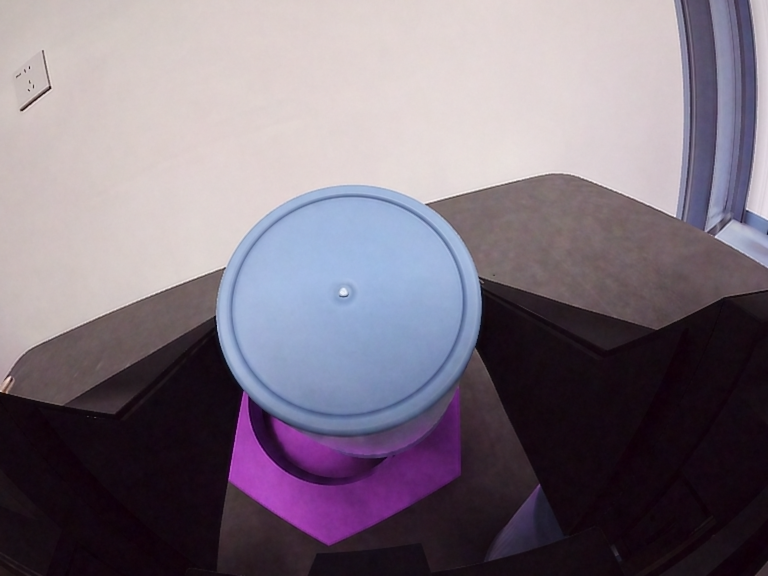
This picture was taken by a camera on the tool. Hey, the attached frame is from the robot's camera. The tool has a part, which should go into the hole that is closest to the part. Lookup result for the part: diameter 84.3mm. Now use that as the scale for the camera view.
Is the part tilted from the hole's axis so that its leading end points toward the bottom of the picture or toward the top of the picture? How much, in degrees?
Down, 3°
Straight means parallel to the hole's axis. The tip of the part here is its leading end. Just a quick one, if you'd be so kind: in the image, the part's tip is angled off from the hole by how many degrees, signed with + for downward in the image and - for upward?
+3°
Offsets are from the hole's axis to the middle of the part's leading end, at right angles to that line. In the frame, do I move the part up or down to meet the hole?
down
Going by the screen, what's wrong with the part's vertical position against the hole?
It's high
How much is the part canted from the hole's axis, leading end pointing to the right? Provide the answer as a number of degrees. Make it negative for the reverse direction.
1
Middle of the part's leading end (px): (369, 373)
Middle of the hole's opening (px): (327, 403)
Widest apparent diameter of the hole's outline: 166 px
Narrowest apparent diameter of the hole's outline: 162 px
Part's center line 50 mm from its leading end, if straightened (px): (365, 359)
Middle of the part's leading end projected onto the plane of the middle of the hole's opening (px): (370, 375)
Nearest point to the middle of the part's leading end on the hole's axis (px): (324, 402)
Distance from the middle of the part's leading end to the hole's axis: 27 mm
